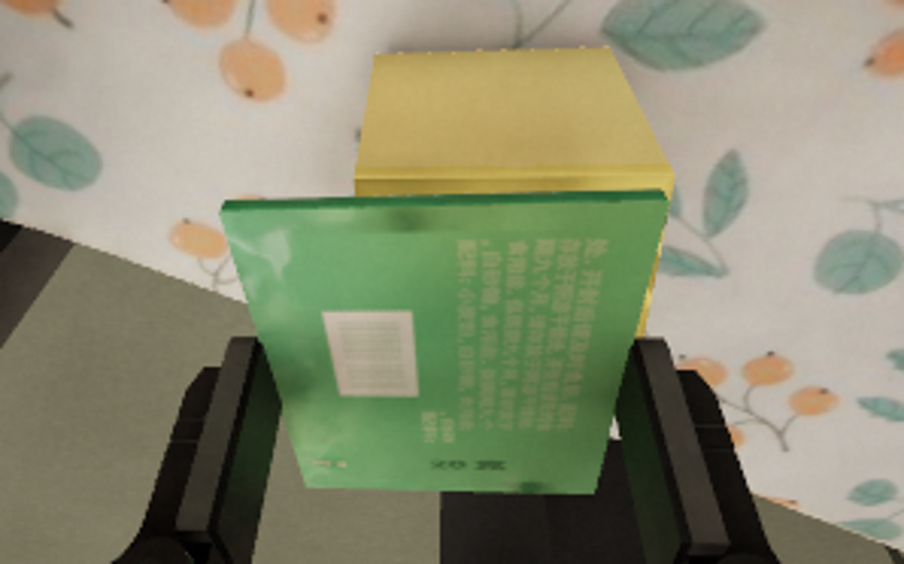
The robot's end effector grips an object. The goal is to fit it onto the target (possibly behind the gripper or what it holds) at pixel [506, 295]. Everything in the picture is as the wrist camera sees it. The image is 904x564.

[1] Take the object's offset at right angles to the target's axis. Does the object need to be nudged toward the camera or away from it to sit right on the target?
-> Away from it
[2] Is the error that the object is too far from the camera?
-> No
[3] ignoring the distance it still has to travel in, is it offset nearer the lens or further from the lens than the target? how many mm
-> nearer the lens, 13 mm
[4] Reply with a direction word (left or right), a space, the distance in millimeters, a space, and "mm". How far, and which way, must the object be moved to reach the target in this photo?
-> right 15 mm
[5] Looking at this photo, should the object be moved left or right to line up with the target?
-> It should be moved right.
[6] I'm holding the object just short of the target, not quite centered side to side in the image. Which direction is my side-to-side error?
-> Leftward.
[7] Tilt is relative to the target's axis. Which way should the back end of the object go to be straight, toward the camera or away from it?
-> Toward the camera, by 7°.
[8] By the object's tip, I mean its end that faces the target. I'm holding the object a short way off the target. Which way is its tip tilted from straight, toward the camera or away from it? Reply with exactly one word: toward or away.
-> toward
